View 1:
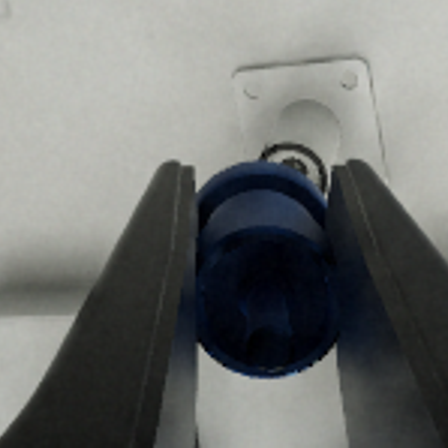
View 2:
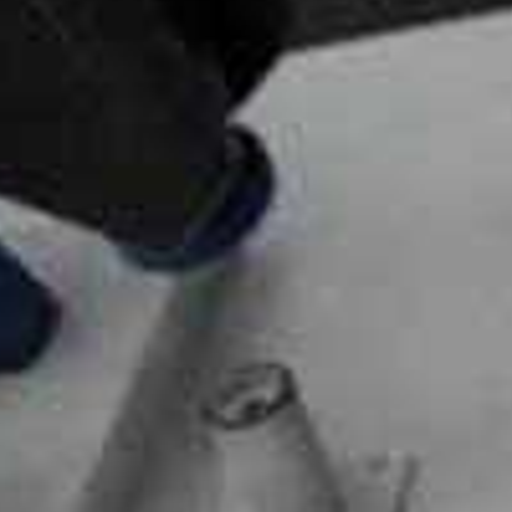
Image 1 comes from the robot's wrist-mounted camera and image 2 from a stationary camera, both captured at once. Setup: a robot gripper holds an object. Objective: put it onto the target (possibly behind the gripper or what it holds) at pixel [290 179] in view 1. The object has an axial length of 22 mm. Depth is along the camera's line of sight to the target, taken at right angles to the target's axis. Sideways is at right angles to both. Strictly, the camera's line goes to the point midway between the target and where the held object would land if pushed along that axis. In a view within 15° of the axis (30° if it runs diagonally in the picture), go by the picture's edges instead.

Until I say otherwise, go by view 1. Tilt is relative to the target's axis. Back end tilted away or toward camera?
toward
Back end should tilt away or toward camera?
away
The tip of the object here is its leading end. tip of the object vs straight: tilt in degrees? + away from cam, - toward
+7°
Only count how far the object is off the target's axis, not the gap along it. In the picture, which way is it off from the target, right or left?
left
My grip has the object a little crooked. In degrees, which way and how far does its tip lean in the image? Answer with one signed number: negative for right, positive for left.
11°
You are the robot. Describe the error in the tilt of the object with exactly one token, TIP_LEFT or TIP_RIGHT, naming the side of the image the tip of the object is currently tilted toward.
TIP_LEFT
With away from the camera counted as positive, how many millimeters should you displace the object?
3 mm
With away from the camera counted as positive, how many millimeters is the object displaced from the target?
-3 mm
